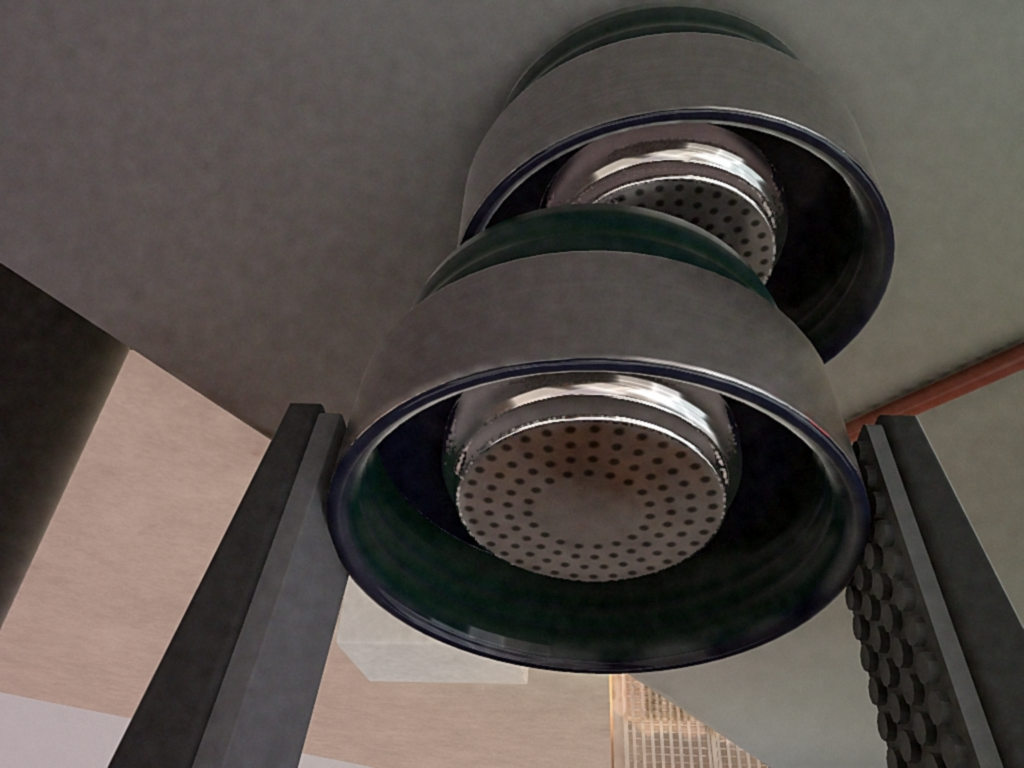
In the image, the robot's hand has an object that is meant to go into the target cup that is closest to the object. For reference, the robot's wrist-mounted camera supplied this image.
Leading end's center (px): [589, 361]
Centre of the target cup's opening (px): [664, 298]
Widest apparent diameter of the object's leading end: 369 px
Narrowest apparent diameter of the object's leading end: 274 px
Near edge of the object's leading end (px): [573, 201]
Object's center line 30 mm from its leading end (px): [588, 510]
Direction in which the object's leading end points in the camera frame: [0.07, -0.70, 0.71]
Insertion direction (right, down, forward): [0.05, -0.79, 0.60]
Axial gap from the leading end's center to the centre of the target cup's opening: 7.3 mm
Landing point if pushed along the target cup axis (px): [588, 328]

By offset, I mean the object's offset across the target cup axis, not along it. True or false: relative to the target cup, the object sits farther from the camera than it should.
True

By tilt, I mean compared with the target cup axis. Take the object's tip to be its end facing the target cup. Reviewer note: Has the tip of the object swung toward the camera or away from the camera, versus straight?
The tip has swung 8° away from the camera.
